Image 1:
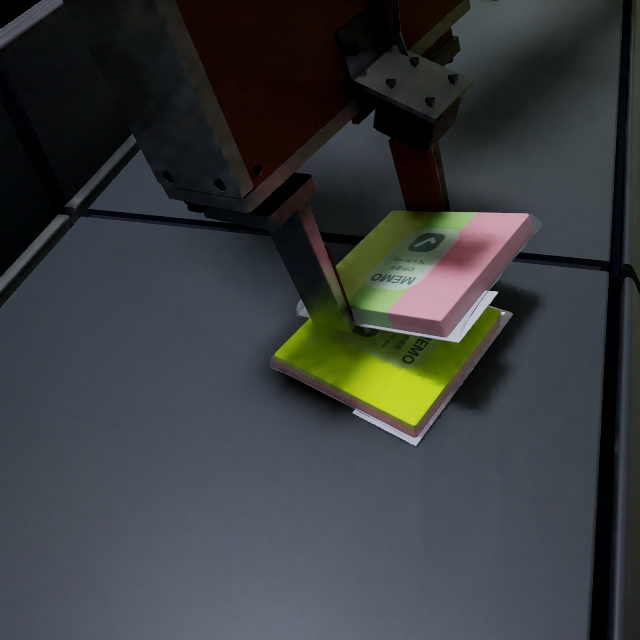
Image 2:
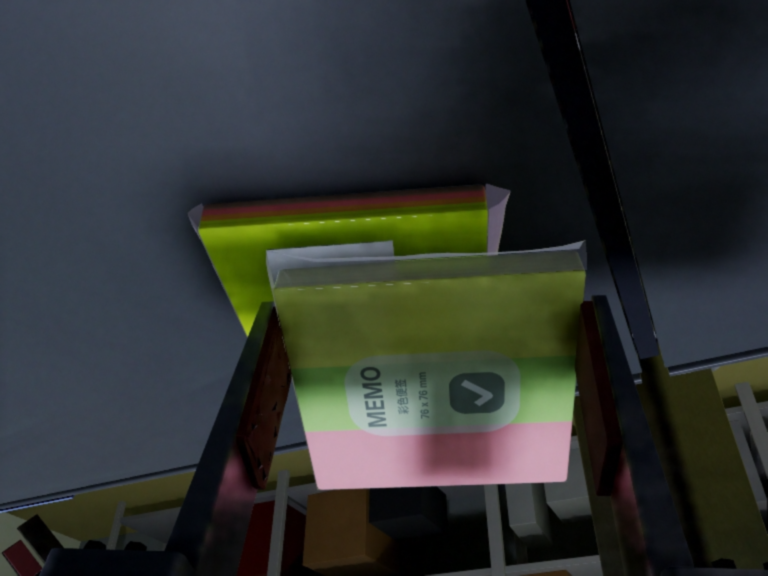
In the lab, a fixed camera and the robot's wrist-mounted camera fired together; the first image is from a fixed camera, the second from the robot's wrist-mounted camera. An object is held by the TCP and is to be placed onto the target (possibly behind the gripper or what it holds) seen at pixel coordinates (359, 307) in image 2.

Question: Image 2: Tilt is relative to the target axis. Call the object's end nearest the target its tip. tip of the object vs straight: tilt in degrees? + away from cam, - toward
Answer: +17.6°
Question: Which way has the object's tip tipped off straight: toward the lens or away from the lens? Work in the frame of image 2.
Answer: Away from the lens, by 17.6°.
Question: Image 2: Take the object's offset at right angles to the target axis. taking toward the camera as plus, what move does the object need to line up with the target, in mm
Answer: +2.6 mm
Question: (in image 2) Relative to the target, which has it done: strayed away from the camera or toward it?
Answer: away
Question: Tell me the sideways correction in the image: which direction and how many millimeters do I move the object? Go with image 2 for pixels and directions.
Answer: Left, 21.1 mm
